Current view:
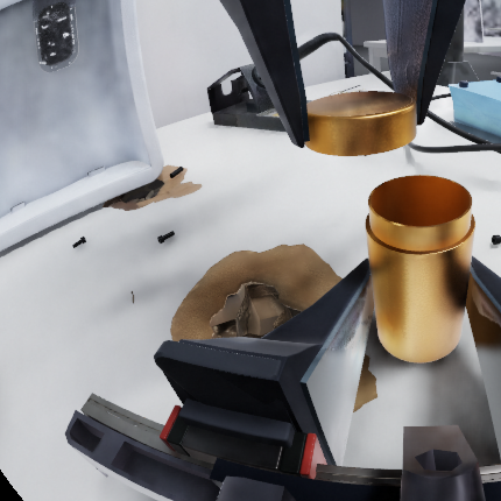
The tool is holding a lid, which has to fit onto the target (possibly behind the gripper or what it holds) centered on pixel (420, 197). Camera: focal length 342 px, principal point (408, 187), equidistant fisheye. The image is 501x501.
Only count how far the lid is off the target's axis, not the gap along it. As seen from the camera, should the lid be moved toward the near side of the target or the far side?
near

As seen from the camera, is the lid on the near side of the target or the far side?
far

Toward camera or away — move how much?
10.3 mm toward the camera.

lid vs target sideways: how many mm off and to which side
16.7 mm, left
